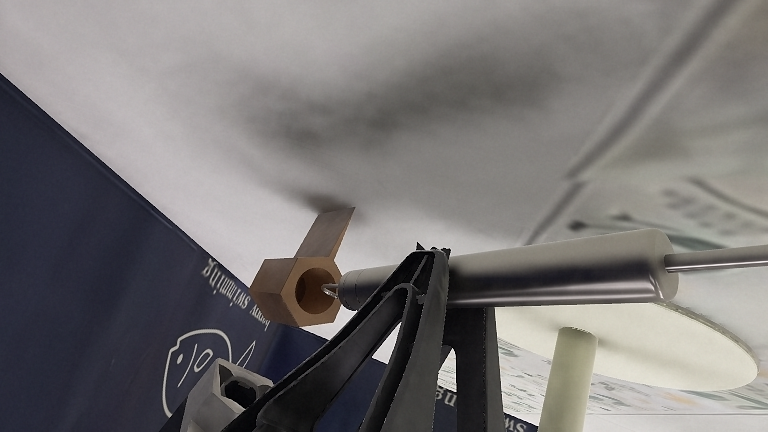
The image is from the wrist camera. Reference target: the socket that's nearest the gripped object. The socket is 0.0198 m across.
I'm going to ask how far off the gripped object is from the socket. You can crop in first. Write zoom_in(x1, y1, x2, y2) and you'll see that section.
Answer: zoom_in(260, 200, 410, 350)
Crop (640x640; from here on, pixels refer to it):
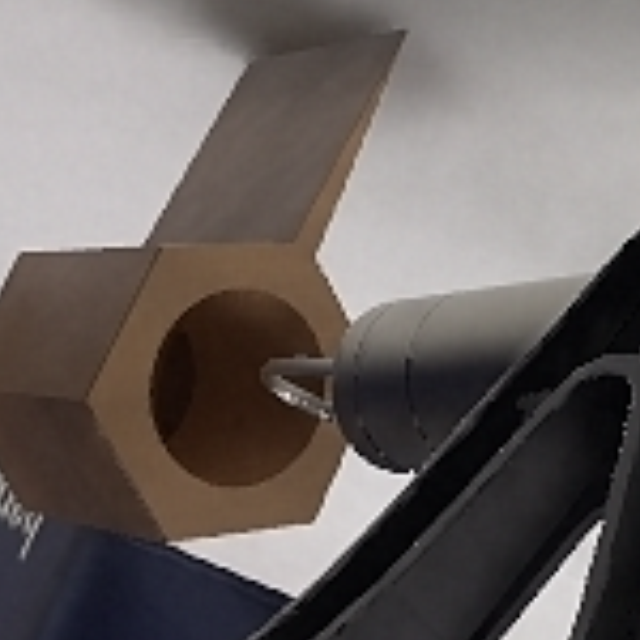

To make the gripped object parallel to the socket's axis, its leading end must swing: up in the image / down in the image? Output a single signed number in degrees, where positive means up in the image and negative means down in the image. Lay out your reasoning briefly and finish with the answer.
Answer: Leading end at (290, 396)
30 mm back along its center line: (490, 377)
If it were straight, that would be at (468, 411)
The difference has a component of 35.1 px up in the image
At about 12.18 px/mm, that's 35.1 / 12.18 = 2.9 mm
Its tail end leans asin(2.9 / 30) = 6° that way, so its leading end points down in the image
Answer: 6

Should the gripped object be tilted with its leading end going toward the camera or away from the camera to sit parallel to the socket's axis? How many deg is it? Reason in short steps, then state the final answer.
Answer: Leading end at (290, 396)
30 mm back along its center line: (490, 377)
If it were straight, that would be at (468, 411)
The difference has a component of 20.4 px away from the camera
At about 9.81 px/mm, that's 20.4 / 9.81 = 2.1 mm
Its tail end leans asin(2.1 / 30) = 4° that way, so its leading end points toward the camera
Answer: 4° away

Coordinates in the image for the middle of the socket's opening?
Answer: (240, 387)

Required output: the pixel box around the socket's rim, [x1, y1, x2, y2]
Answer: [149, 288, 326, 487]

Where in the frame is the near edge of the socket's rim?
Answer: (150, 379)

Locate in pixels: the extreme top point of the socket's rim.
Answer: (251, 288)

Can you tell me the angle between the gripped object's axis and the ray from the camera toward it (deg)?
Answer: 34

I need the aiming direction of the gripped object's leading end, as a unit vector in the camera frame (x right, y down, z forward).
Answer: [-0.65, 0.18, 0.73]

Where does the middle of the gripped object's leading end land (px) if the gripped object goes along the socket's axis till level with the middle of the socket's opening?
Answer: (240, 391)

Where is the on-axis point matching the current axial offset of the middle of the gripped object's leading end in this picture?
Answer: (290, 391)
